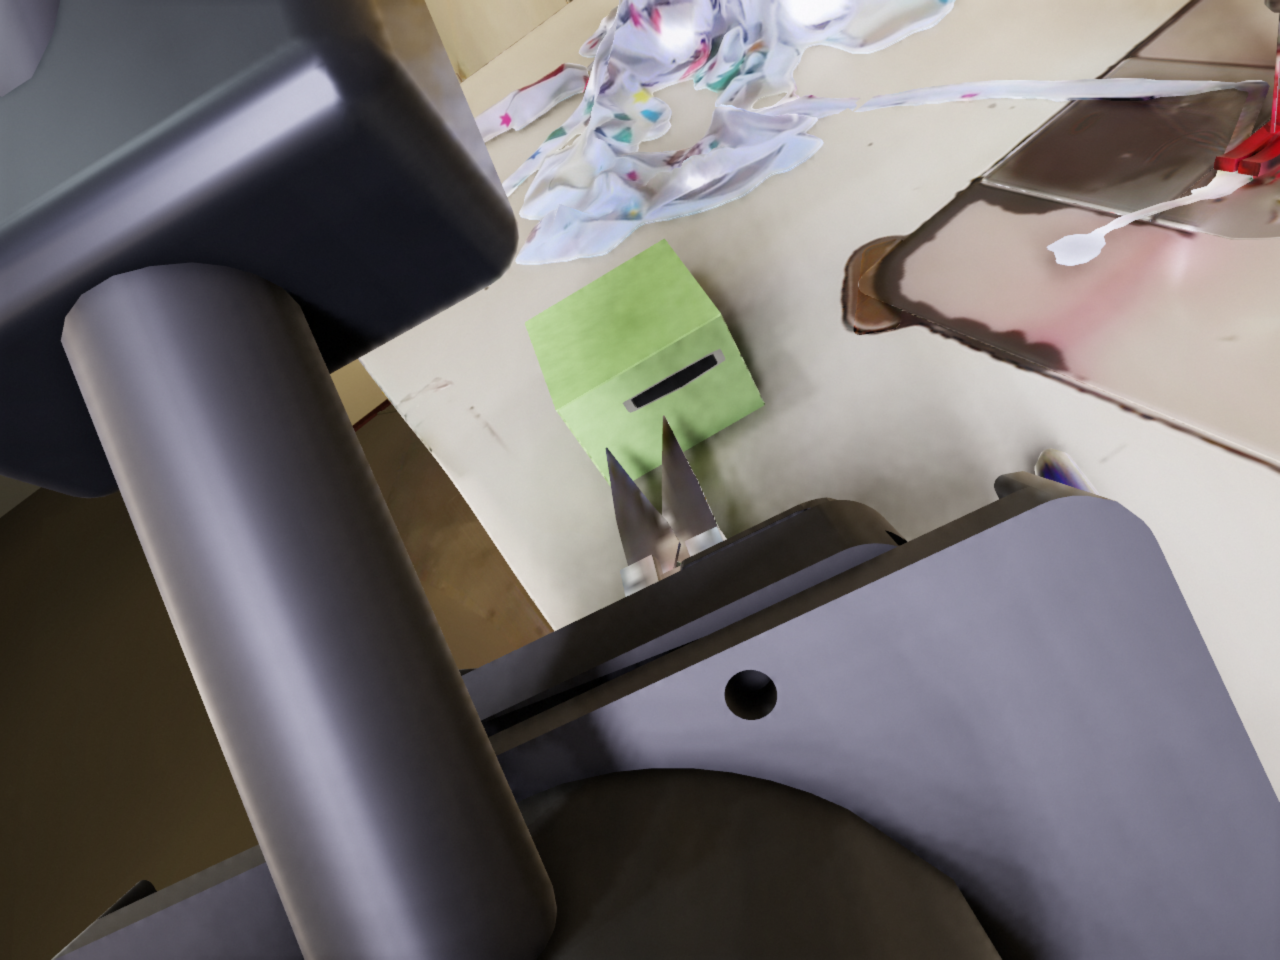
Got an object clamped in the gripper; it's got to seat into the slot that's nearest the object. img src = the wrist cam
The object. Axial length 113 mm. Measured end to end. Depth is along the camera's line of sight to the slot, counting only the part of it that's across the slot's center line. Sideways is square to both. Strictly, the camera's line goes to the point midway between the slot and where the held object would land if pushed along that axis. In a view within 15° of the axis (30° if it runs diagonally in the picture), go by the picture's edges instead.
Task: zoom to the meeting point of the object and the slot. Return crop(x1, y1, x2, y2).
crop(470, 330, 830, 690)
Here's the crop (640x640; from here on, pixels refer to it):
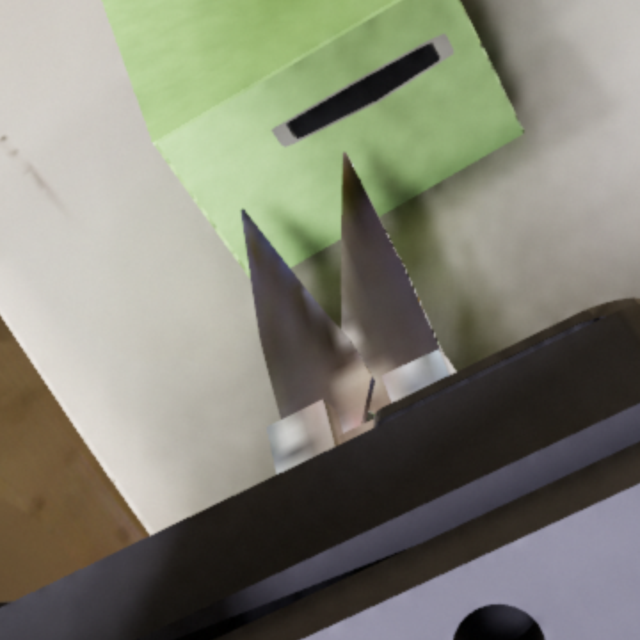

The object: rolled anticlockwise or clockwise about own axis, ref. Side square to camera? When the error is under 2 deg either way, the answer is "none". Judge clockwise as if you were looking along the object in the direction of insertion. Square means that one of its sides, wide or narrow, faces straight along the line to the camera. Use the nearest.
anticlockwise

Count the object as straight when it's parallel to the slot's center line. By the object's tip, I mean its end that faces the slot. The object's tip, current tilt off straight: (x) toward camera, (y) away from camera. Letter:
x

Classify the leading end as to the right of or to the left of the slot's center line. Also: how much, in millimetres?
14.6 mm left

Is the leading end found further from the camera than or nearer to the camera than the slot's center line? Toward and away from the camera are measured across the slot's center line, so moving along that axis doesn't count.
further

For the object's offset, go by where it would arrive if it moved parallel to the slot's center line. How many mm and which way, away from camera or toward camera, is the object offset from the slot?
1.3 mm away from the camera.
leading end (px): x=294, y=181
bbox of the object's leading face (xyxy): [238, 151, 349, 210]
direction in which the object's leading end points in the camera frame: [-0.22, -0.70, 0.68]
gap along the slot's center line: 8.9 mm
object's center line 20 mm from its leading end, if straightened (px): x=333, y=265
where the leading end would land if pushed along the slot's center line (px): x=278, y=147
